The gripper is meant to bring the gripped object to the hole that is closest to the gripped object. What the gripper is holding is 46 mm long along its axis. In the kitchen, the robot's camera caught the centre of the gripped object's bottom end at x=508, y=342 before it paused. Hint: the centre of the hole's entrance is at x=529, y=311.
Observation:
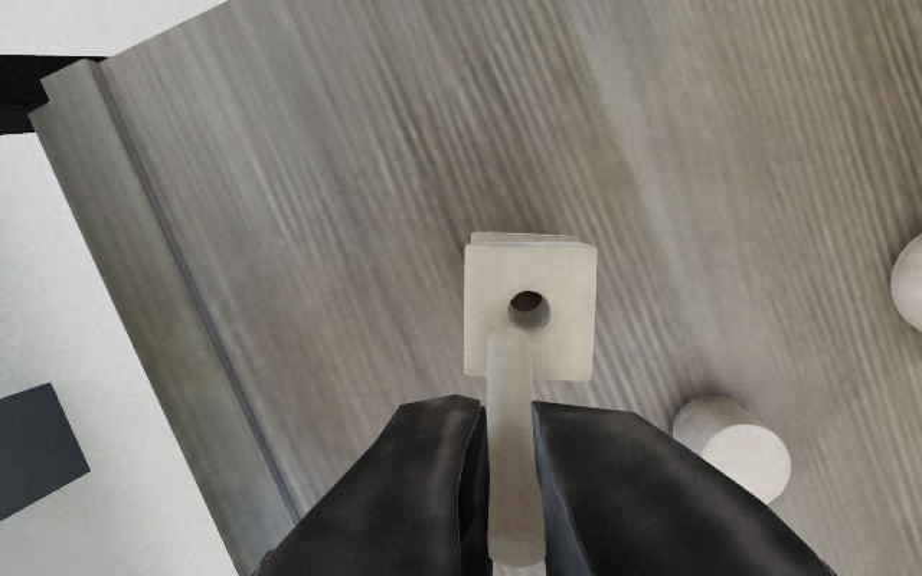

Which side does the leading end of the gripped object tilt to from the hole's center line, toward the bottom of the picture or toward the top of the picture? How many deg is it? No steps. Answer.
23.8 degrees up

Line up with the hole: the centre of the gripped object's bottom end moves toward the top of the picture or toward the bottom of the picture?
up

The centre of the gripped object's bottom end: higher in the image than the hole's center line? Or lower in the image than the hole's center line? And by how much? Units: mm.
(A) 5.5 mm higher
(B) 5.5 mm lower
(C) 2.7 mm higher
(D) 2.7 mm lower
B

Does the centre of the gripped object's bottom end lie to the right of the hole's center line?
no

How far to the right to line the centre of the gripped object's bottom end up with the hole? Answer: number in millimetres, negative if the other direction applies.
+4.5

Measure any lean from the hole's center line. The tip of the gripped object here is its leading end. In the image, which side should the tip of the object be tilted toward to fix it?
Right

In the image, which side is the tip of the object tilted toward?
Left
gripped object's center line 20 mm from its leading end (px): x=511, y=409
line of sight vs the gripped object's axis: 36.6 degrees
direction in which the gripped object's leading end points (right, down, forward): [0.06, -0.51, 0.86]

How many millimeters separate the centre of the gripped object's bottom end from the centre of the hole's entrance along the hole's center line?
Hard to tell from nearly end-on: about 0 to 13 mm. A side view would help.
